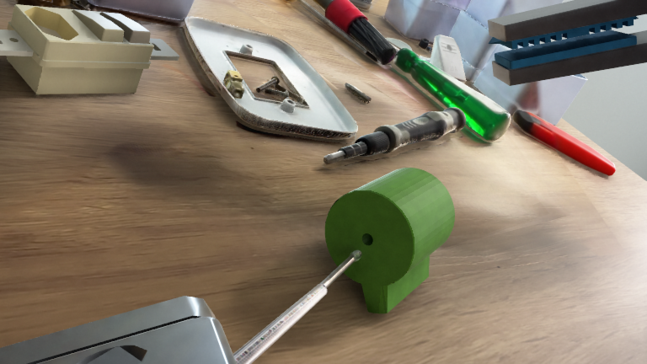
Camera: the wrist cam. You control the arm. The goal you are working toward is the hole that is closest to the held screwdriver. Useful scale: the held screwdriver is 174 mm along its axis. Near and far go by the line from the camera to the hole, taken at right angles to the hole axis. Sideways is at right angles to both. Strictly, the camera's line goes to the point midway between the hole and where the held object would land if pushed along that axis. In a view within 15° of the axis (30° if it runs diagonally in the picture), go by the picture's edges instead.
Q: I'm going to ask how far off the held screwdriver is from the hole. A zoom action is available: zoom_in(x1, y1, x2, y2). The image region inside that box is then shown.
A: zoom_in(290, 210, 390, 310)
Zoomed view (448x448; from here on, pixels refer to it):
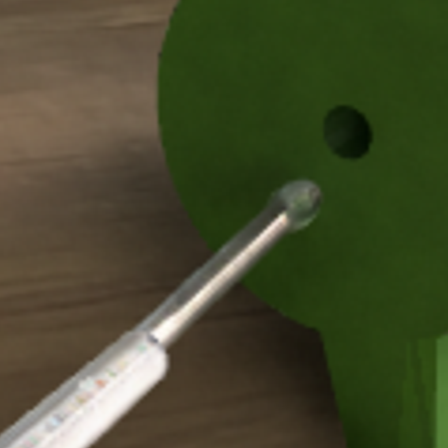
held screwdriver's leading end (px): [306, 194]
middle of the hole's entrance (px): [346, 132]
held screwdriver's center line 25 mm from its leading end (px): [182, 305]
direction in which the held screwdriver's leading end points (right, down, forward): [0.46, -0.28, 0.84]
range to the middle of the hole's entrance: 26.9 cm
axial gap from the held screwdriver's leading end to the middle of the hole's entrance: 0.1 mm
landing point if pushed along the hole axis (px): [307, 194]

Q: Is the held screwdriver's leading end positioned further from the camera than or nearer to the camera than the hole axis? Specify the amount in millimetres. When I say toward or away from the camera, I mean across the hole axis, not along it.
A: 7.2 mm further

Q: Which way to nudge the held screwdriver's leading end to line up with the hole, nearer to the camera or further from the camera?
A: nearer

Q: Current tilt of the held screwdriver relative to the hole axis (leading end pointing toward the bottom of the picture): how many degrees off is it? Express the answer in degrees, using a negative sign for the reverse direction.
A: -5

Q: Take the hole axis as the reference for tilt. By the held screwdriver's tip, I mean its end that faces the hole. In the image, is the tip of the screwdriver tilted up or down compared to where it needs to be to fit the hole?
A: up

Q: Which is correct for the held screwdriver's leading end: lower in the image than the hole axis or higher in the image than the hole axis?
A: lower
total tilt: 5°
